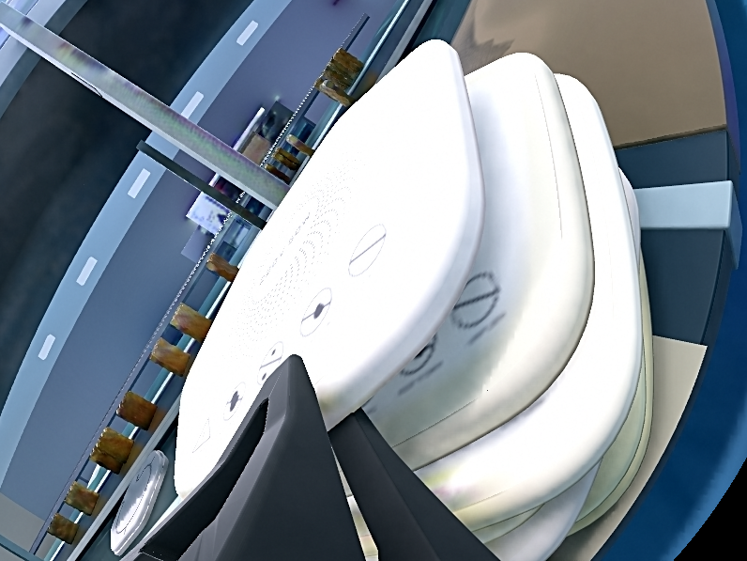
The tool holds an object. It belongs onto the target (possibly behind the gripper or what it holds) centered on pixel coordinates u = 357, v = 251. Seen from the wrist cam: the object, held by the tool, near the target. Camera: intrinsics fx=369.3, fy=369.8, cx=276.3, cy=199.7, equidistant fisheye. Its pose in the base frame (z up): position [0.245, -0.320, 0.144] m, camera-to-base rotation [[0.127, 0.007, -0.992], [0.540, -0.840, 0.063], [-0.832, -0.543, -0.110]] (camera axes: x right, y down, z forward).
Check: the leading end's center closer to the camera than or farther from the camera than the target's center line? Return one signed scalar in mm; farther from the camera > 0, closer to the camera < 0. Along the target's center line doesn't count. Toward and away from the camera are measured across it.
9.6
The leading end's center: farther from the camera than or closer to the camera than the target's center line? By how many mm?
9.6 mm farther
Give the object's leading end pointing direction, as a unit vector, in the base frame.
[0.00, 0.02, -1.00]
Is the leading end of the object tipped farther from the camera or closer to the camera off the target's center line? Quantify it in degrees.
0 deg
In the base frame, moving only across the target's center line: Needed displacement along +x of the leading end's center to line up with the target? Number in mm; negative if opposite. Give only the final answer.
9.9
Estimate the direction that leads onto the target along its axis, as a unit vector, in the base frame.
[0.00, 0.00, -1.00]
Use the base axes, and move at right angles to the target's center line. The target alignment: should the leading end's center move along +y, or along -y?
+y
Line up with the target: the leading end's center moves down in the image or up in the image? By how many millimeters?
19.3 mm up
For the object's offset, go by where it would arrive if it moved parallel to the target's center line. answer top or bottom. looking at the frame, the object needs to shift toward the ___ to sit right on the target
top
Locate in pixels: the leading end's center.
(300, 258)
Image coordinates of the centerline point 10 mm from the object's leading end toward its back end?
(284, 249)
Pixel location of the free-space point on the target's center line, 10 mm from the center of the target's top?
(342, 242)
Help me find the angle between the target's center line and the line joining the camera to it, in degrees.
69
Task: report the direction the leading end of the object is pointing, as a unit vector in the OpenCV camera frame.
[0.84, 0.52, 0.11]
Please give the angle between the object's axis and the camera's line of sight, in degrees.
76
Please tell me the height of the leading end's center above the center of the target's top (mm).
21.9
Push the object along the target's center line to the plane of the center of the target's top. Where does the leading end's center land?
(332, 278)
